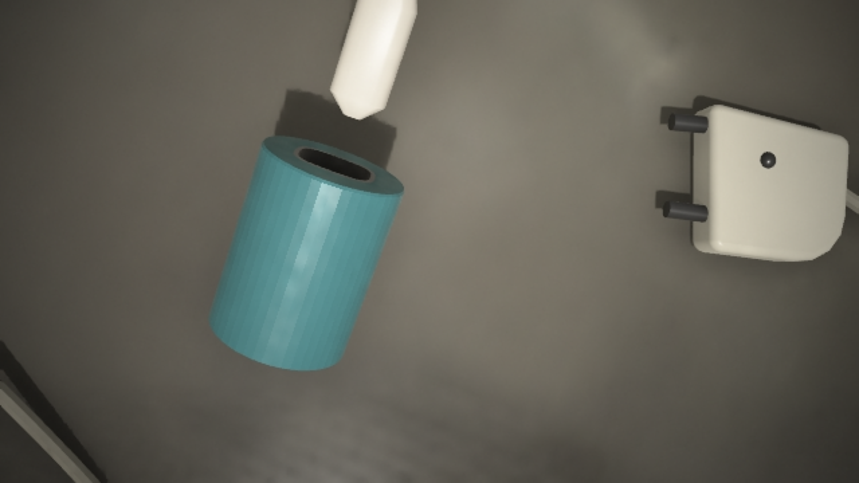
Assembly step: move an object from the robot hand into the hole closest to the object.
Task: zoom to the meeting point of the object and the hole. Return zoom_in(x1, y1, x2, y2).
zoom_in(180, 0, 490, 310)
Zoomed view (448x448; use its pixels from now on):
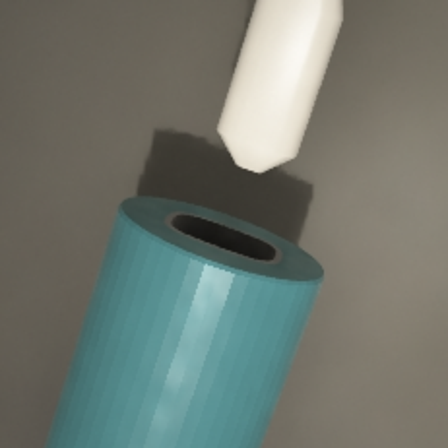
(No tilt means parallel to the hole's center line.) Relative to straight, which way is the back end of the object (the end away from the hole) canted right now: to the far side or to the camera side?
Camera side
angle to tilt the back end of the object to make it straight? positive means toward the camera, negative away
-3°
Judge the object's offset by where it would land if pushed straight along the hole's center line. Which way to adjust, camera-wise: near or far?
Near.
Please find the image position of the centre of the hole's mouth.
x=224, y=237
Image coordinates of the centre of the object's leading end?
x=249, y=167
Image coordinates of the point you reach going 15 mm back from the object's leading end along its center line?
x=281, y=67
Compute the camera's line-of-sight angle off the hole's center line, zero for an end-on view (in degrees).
77
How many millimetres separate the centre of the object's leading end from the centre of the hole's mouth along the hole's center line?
9.9 mm
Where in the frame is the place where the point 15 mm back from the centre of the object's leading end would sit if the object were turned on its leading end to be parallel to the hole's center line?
x=283, y=67
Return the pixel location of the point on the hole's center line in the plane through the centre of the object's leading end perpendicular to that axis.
x=246, y=172
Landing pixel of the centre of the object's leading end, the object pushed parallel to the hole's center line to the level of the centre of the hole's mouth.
x=228, y=229
